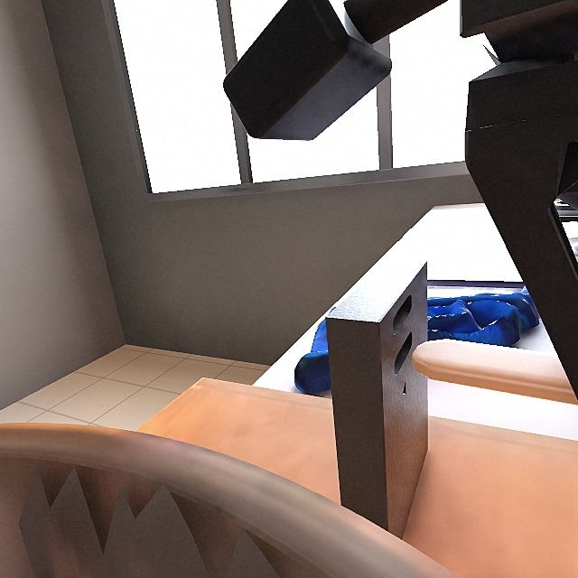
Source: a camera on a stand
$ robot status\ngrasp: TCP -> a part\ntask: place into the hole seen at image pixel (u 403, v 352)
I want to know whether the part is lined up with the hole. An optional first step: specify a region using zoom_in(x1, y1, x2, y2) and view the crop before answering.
zoom_in(348, 250, 578, 480)
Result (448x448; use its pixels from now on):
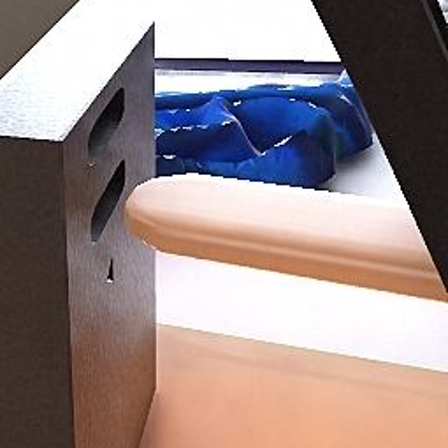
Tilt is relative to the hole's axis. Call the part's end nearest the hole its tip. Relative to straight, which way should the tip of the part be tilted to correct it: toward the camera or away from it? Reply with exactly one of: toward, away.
toward
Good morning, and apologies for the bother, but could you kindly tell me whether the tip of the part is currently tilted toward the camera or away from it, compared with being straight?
Away
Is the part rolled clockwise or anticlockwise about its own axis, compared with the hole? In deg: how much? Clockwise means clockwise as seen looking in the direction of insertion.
2° clockwise
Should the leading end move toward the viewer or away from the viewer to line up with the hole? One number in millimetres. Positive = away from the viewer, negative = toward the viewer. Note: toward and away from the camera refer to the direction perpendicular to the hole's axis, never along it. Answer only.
-5.4
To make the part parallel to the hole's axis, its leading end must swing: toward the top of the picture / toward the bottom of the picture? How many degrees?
0°
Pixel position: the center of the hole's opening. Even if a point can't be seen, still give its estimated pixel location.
[109, 199]
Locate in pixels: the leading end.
[131, 203]
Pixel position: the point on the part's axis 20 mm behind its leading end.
[252, 218]
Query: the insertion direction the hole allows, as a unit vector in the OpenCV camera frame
[-0.87, -0.05, 0.49]
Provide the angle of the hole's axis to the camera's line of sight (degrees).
78
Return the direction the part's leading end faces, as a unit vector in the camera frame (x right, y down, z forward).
[-0.84, -0.04, 0.55]
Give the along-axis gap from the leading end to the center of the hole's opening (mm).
2.8
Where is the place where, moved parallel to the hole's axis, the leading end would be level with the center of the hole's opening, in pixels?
[115, 201]
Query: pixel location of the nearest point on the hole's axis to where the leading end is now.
[125, 201]
